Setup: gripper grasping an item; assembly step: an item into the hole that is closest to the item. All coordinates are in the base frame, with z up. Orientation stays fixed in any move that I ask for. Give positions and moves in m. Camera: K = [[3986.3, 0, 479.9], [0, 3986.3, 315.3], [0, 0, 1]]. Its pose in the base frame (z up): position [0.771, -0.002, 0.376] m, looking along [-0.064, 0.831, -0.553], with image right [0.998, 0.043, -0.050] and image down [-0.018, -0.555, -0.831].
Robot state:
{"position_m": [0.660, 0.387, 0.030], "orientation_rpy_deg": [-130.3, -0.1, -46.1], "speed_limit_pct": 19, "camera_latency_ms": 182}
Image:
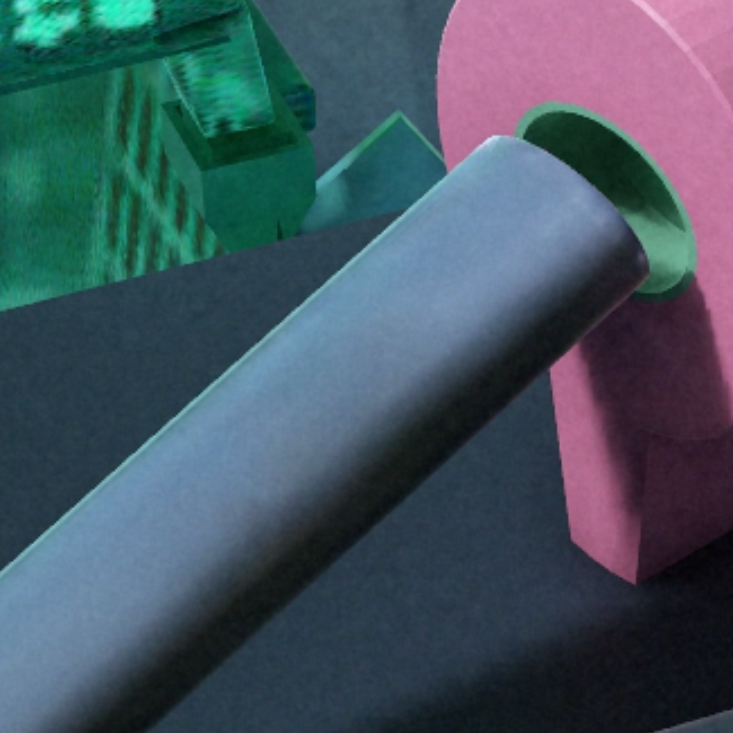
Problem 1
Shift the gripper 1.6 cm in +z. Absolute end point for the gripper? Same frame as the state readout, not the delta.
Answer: [0.660, 0.387, 0.046]

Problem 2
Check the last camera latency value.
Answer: 182 ms

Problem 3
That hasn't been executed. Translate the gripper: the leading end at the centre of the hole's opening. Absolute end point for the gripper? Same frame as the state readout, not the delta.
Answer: [0.665, 0.391, 0.028]
